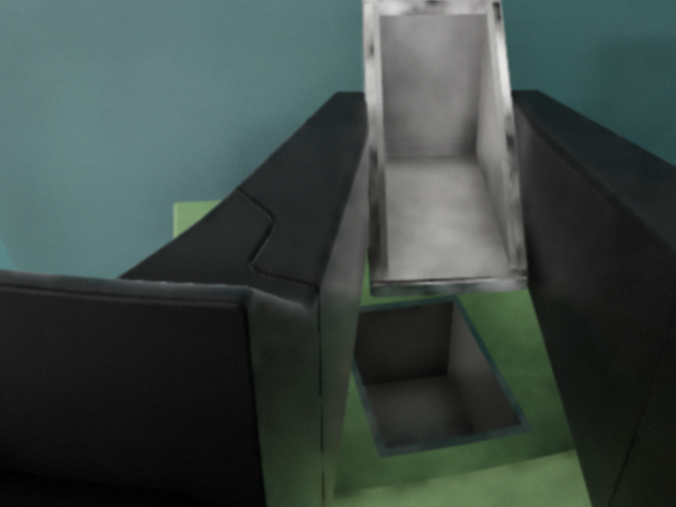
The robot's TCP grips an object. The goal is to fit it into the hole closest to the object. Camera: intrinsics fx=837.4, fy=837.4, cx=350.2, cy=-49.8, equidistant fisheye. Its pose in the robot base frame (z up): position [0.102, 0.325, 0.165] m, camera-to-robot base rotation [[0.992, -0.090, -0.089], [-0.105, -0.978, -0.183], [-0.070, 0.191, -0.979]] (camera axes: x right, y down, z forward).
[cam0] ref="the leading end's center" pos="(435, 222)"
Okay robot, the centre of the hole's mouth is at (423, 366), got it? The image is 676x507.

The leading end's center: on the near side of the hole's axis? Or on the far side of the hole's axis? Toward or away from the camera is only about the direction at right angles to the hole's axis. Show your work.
Leading end at (435, 222), hole at (423, 366)
Gap along the axis ≈ 26.8 mm
Pushed straight in, it lands at (425, 375)
Its miss has a component of 9.1 px to the near side
Scale that way ≈ 4.16 px/mm
Offset = 9.1 / 4.16 = 2.2 mm
Answer: Near side

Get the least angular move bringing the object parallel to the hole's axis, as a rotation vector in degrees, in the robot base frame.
[-6, 1, 0]

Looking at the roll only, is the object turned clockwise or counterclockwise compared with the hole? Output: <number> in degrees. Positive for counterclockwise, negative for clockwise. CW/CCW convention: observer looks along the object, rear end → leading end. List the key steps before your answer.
Across its leading end, its midline runs from (365, 224) to (504, 219)
Matched to the hole, that would run from (367, 231) to (501, 212)
So it's rolled about 10° clockwise
Answer: -10

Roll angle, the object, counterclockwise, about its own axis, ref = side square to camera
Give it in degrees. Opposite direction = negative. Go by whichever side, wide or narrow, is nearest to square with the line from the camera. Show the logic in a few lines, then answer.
Across its leading end, its midline runs from (365, 224) to (504, 219)
Square to the camera, that would run from (365, 218) to (505, 224)
So it's rolled about 8° counterclockwise
Answer: 8

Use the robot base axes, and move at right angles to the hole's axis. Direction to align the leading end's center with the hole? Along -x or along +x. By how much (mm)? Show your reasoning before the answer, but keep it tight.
Move right ≈ -0.4 mm, along [0.99, -0.11, 0.05]
Move to the far side ≈ 2.2 mm, along [0.05, -0.01, -1.00]
x: -0.4 × 0.99 + 2.2 × 0.05 = -0.3 mm
Answer: 0.3 mm -x
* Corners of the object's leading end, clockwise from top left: (361, 163), (485, 159), (527, 293), (370, 301)
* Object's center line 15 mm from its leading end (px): (440, 124)
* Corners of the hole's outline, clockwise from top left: (340, 314), (453, 300), (522, 424), (384, 448)
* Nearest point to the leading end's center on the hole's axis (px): (433, 214)
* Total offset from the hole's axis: 2.2 mm
